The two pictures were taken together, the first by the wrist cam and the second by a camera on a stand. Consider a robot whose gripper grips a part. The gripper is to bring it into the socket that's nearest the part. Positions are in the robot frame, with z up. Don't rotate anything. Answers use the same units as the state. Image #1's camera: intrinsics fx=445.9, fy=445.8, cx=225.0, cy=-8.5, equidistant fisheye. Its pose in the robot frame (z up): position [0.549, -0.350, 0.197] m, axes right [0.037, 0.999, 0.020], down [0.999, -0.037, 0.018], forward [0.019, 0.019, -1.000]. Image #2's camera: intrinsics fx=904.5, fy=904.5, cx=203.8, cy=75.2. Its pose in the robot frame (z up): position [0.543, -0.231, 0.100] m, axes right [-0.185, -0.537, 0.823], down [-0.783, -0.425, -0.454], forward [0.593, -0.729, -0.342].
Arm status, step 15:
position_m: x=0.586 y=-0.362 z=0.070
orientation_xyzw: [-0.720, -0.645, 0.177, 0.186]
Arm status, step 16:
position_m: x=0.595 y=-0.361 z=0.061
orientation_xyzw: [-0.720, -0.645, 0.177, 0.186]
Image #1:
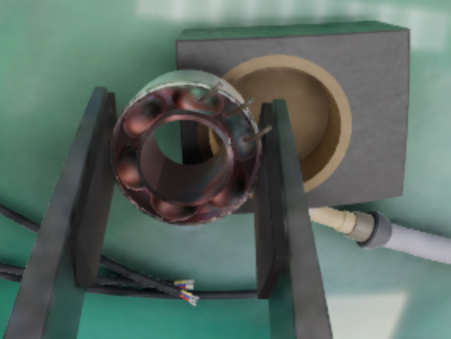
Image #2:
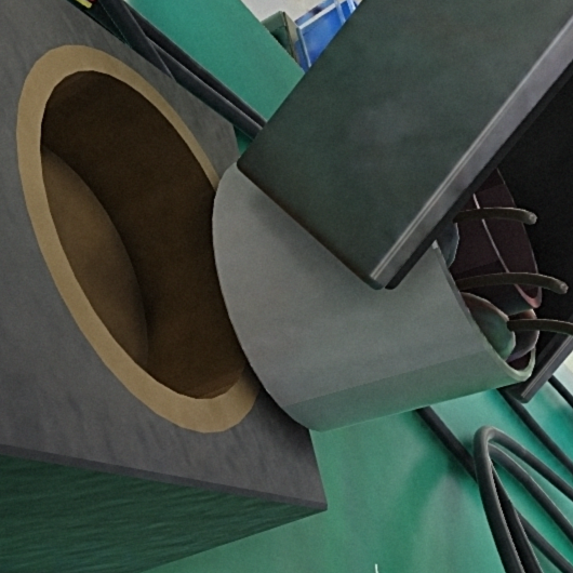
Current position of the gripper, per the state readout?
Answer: x=0.595 y=-0.361 z=0.061
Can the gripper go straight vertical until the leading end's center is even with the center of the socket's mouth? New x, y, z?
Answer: x=0.595 y=-0.361 z=0.057
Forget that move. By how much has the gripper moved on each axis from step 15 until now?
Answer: x=0.009 y=0.001 z=-0.009
